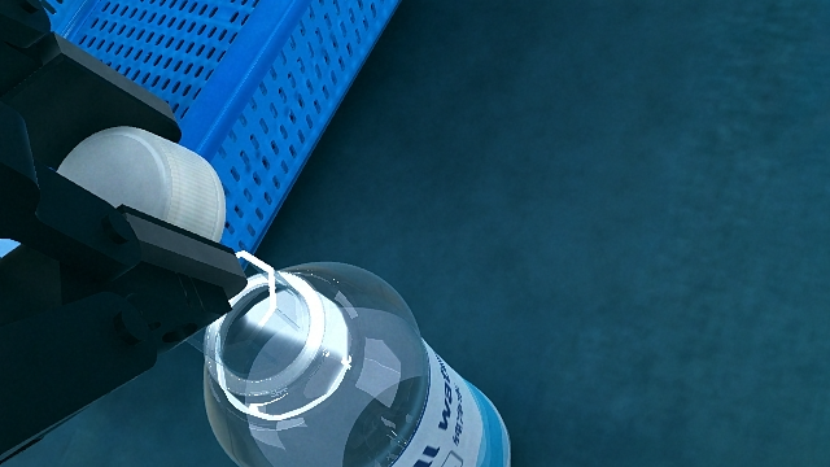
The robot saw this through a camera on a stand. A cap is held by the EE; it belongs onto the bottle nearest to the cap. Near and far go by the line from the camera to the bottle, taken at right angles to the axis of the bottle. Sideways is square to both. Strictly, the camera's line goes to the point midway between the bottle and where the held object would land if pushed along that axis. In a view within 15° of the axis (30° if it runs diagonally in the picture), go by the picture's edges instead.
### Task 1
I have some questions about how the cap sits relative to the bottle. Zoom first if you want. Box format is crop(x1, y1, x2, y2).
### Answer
crop(0, 100, 320, 420)
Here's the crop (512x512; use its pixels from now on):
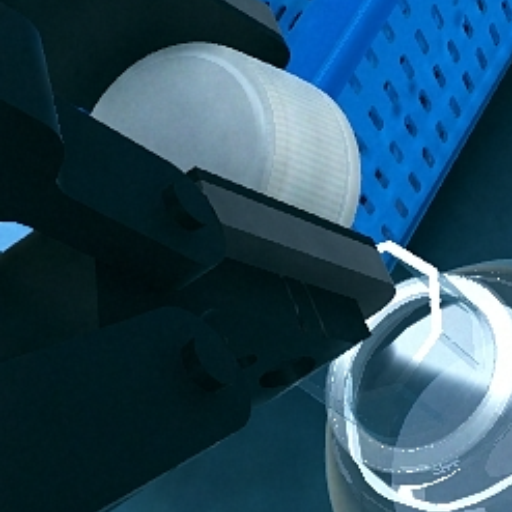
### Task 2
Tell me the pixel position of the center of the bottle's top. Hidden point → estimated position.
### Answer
[362, 323]
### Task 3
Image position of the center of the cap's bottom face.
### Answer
[256, 195]
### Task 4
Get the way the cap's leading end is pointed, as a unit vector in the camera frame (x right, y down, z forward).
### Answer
[0.36, 0.23, 0.90]
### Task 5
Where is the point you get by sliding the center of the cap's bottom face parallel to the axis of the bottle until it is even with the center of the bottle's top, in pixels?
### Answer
[367, 288]
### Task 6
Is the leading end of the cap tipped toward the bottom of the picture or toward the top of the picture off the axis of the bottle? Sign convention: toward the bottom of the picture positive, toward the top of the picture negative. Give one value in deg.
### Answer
-12
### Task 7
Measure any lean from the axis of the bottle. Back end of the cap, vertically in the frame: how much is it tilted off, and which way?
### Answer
12°, down
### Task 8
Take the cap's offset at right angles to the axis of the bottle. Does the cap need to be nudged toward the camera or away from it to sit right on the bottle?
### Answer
Toward it
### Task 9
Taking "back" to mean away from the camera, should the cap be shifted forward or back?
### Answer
forward
